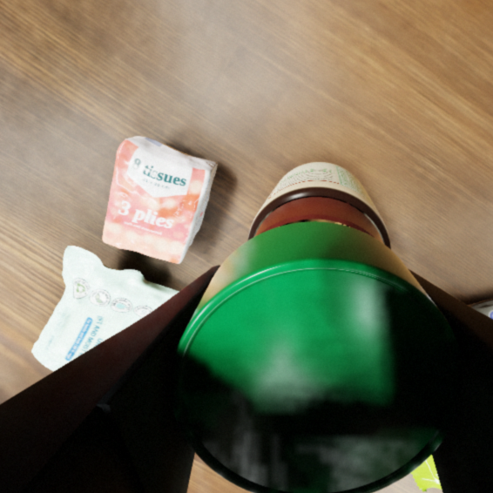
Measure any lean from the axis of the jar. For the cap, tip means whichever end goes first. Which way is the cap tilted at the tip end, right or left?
Left
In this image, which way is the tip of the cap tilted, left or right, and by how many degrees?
Left, 6 degrees
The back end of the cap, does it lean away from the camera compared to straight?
No
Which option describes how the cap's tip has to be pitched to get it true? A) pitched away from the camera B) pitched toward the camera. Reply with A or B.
B
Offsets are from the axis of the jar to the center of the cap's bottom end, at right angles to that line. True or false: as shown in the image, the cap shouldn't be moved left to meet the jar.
True
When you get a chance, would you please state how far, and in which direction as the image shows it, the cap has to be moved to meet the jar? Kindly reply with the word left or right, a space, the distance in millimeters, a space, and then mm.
right 0.6 mm
